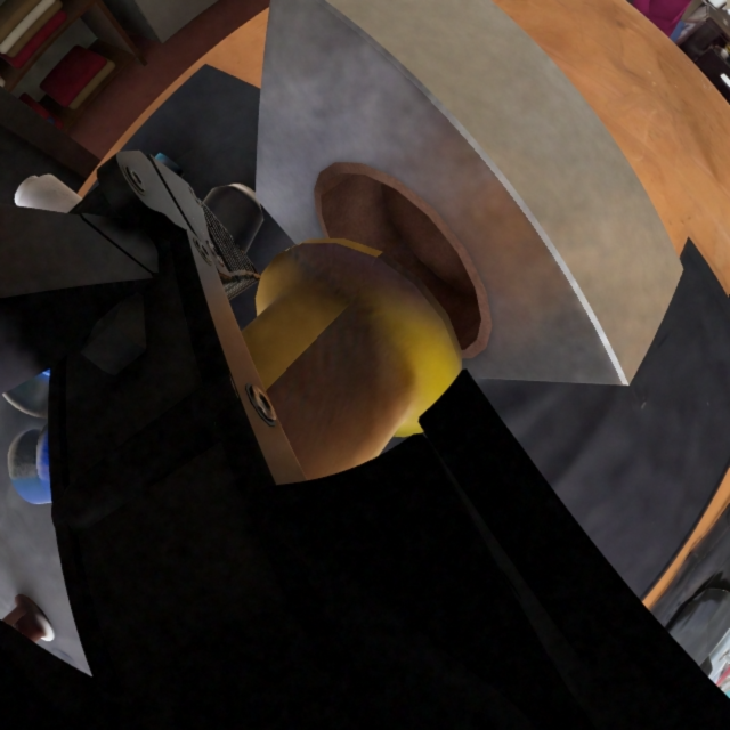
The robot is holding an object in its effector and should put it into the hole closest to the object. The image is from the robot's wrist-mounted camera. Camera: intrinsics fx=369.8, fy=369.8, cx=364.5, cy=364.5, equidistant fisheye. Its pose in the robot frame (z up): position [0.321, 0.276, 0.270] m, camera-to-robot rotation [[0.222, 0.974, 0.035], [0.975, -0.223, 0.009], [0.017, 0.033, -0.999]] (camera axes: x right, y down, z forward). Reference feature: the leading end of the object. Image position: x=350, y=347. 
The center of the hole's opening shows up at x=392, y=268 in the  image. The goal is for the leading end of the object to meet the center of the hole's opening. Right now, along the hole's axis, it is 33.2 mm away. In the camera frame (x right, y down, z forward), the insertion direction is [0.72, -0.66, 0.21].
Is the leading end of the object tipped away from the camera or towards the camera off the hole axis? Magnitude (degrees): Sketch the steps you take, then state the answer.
If it were straight, the object would be seen about 78° from end-on
It's seen about 49° from end-on
Its back end leans 78 - 49 = 29° towards the camera, so its leading end points away from the camera
=> 29 degrees away
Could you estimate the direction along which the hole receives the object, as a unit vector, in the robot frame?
[-0.48, 0.85, -0.22]
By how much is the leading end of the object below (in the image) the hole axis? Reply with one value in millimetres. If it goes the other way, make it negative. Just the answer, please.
11.9
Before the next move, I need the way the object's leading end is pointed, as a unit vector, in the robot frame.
[-0.45, 0.60, -0.66]
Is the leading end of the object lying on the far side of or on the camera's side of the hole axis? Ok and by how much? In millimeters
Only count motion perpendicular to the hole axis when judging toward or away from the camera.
0.6 mm to the camera's side
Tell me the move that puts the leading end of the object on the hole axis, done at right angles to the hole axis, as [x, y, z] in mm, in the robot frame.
[-10.4, -5.8, 0.3]
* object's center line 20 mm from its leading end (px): x=320, y=381
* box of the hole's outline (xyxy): [320, 173, 479, 350]
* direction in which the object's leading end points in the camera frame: [0.48, -0.59, 0.65]
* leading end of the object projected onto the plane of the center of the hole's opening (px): x=413, y=291
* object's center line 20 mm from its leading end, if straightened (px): x=309, y=384
